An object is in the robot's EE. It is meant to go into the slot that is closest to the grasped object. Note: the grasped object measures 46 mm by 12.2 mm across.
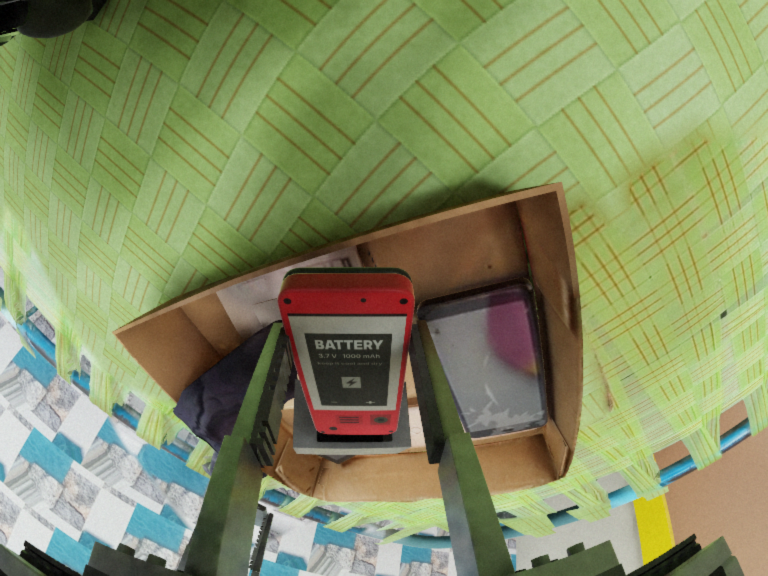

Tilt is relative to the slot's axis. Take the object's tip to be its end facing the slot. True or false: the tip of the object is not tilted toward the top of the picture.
True
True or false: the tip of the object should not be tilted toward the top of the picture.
False
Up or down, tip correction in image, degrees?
Up 14°
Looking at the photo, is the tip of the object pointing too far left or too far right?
It's pointing too far right.
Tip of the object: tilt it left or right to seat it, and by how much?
Left by 9°
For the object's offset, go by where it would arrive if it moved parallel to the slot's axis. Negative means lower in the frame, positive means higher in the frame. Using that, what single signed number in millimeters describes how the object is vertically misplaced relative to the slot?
+1.7 mm
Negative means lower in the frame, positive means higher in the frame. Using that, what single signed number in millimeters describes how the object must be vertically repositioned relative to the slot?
-1.7 mm
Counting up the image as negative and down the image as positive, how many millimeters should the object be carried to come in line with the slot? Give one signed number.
+1.7 mm
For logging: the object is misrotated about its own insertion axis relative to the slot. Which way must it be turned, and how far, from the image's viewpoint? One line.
counterclockwise 3 degrees
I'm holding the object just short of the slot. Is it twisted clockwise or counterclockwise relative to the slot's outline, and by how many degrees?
Clockwise, 3 degrees.
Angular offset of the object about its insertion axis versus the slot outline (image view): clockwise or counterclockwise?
clockwise
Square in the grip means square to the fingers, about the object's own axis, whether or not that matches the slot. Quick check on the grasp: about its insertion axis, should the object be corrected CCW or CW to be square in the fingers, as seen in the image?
CCW
